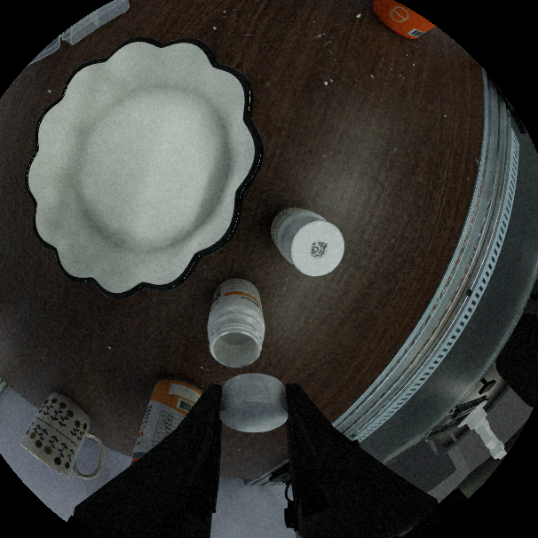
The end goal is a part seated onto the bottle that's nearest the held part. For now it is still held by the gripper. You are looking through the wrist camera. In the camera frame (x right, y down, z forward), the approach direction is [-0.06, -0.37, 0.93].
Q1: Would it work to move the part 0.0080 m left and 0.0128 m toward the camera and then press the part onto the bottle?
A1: Not yet. Swing the part's rear end 3 degrees right, pivoting on its leading end. Then make that move, and guide it straight on.
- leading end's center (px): (253, 392)
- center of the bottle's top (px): (235, 350)
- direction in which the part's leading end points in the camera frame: [0.00, -0.38, 0.93]
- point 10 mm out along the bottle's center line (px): (235, 364)
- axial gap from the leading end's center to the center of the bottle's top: 0.0168 m
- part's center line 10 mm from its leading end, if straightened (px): (255, 409)
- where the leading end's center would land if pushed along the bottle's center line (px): (251, 367)
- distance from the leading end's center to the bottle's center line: 0.0151 m
